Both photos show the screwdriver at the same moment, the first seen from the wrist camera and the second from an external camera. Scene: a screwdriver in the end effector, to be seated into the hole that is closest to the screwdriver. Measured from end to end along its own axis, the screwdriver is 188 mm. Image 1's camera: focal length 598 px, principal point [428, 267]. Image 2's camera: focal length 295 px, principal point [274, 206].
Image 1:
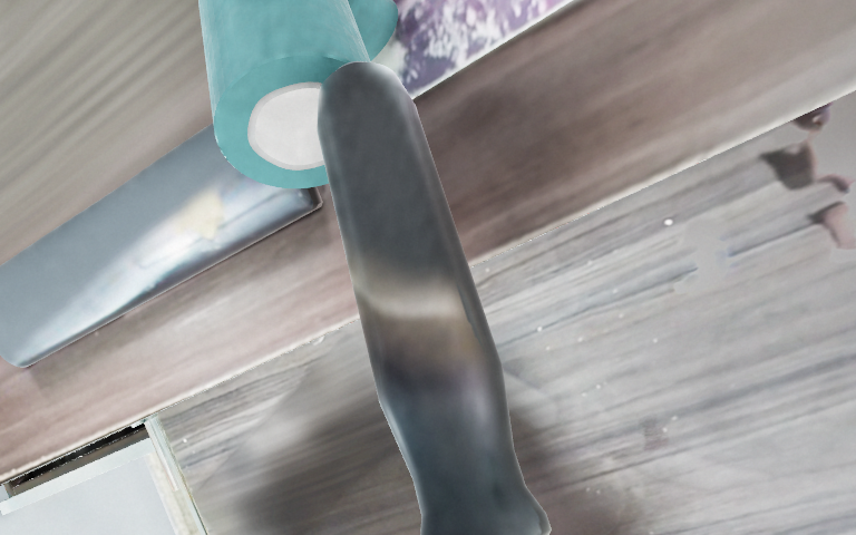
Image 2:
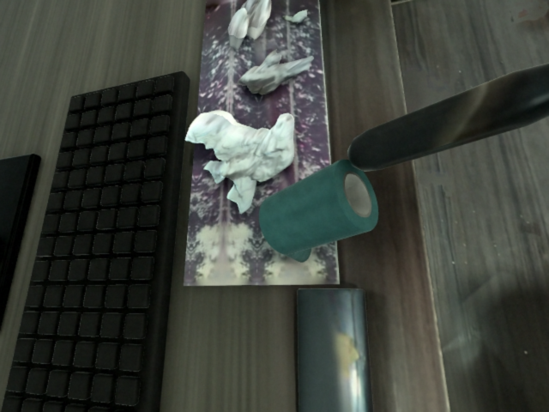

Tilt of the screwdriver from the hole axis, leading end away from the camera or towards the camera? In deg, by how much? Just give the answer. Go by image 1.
8° towards
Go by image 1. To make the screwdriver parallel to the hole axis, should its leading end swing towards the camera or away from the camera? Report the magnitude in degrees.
8° away
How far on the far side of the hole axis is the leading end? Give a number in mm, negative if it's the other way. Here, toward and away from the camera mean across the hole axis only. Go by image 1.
-11.7
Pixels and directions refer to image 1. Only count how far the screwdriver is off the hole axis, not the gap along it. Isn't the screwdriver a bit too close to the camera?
Yes
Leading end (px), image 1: [354, 76]
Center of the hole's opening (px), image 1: [304, 129]
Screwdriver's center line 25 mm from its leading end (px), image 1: [383, 177]
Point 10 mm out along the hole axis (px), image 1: [312, 161]
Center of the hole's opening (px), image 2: [357, 193]
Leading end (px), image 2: [350, 158]
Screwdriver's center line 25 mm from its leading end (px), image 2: [404, 139]
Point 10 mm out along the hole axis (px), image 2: [376, 186]
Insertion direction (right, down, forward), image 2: [-0.67, 0.32, 0.67]
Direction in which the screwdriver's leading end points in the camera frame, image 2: [-0.75, 0.21, 0.63]
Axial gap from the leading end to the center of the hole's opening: 2.6 mm
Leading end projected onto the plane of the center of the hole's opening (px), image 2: [346, 160]
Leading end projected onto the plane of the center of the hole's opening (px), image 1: [351, 68]
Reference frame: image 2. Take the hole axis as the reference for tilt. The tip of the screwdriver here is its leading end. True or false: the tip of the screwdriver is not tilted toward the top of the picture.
False
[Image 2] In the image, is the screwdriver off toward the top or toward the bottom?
Top
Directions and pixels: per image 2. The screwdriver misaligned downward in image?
No
